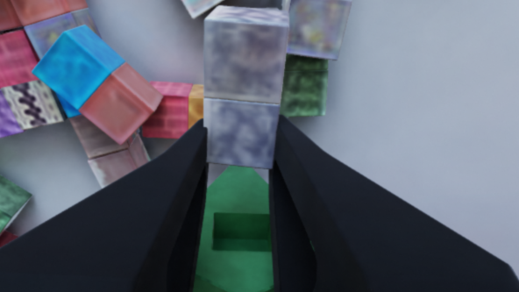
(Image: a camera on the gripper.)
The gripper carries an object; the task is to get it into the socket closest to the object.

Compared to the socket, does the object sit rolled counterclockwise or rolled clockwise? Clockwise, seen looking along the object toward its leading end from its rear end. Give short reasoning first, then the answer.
Across its leading end, its midline runs from [208, 146] to [273, 153]
Matched to the socket, that would run from [208, 148] to [273, 151]
So it's rolled about 7° clockwise
=> Clockwise
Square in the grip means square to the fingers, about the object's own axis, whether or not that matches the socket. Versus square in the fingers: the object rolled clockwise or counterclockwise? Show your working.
Across its leading end, its midline runs from [208, 146] to [273, 153]
Square in the fingers, that would run from [208, 148] to [273, 151]
So it's rolled about 6° clockwise
=> Clockwise
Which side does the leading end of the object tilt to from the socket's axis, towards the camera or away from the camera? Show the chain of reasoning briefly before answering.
Leading end at [241, 149]
30 mm back along its center line: [247, 53]
If it were straight, that would be at [246, 51]
The difference has a component of 1.7 px towards the camera
At about 0.71 px/mm, that's 1.7 / 0.71 = 2.4 mm
Its rear end leans asin(2.4 / 30) = 5° that way, so its leading end points away from the camera
=> Away
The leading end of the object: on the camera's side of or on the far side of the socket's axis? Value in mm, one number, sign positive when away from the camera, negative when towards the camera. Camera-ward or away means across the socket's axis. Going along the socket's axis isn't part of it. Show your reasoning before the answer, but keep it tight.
Leading end at [241, 149], socket at [242, 230]
Gap along the axis ≈ 35.0 mm
Pushed straight in, it lands at [235, 240]
Its miss has a component of 10.3 px towards the camera
Scale that way ≈ 1.79 px/mm
Offset = 10.3 / 1.79 = 5.8 mm
=> -5.8
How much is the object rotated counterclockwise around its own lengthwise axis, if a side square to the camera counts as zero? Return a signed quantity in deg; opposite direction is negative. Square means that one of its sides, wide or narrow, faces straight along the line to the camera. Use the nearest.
-4
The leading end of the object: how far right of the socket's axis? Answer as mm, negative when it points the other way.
-2.2
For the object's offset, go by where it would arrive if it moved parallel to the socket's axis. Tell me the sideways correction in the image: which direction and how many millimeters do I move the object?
Right, 2.2 mm
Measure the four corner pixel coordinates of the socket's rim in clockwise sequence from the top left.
[213, 212], [270, 214], [276, 251], [211, 250]
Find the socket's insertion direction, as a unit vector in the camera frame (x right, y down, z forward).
[-0.05, 0.91, 0.42]
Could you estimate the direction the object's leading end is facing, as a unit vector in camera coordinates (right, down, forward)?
[-0.05, 0.87, 0.49]
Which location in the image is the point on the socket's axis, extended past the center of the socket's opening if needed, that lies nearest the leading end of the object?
[248, 142]
